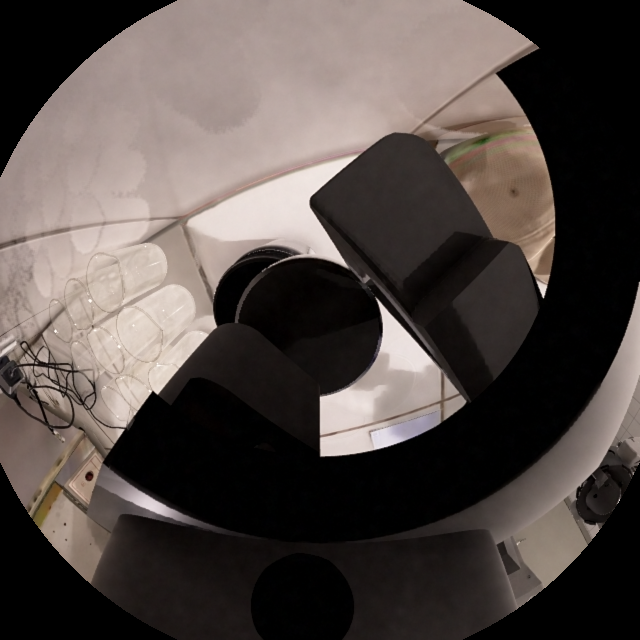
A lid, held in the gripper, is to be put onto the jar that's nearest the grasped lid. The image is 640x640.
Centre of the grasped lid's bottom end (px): (309, 322)
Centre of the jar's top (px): (264, 315)
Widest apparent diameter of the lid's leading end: 132 px
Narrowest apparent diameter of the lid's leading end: 125 px
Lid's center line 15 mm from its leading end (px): (307, 334)
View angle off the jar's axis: 25°
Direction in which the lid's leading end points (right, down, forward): [0.03, -0.33, 0.94]
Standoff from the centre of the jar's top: 0.004 m
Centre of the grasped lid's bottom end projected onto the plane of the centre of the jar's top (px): (310, 319)
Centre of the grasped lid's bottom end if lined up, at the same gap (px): (262, 318)
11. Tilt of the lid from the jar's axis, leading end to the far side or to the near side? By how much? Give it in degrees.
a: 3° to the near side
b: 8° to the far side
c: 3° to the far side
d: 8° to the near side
c
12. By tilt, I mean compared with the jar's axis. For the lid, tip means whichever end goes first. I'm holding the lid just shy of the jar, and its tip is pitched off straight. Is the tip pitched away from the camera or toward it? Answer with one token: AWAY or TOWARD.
AWAY
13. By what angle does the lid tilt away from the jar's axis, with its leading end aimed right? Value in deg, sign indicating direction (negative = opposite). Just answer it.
4
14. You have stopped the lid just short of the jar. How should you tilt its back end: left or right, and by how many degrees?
Right, 4°
